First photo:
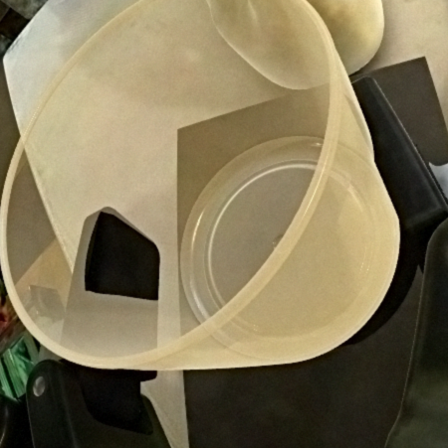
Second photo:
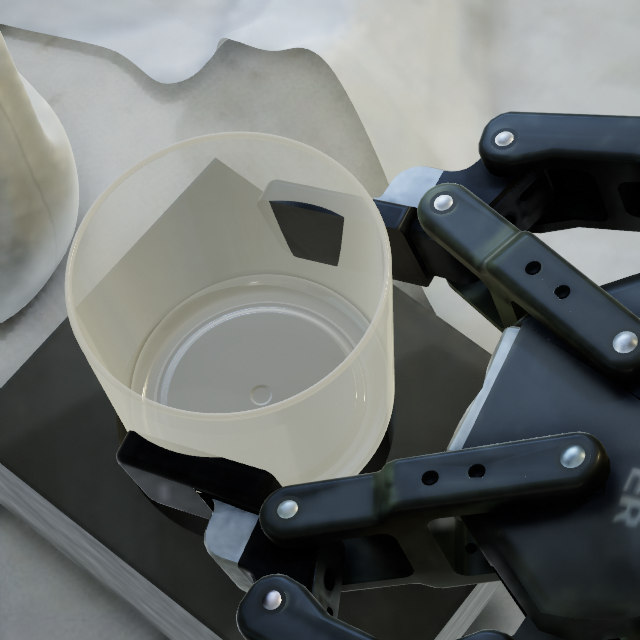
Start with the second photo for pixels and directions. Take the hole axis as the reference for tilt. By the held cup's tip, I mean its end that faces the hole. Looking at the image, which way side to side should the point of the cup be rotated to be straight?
Left
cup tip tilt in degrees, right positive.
5
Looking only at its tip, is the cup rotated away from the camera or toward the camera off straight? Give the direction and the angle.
Toward the camera, 4°
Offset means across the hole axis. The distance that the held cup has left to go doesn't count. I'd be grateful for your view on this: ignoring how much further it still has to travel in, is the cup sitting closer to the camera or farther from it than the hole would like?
closer
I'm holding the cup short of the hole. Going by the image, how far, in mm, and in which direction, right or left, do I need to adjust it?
2 mm, left
